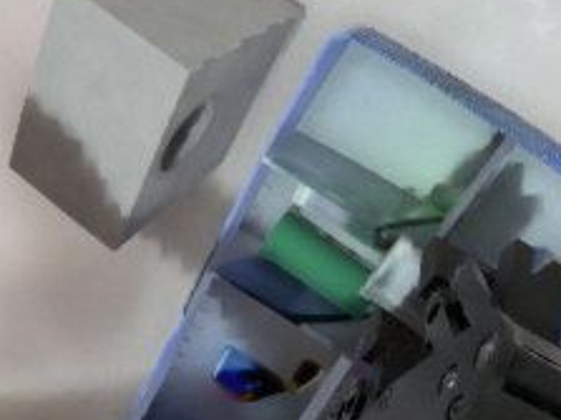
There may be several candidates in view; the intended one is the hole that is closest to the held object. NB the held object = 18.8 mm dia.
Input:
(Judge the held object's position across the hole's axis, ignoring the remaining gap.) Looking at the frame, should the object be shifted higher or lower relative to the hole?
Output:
Lower

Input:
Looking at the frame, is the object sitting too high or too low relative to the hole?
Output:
Too high
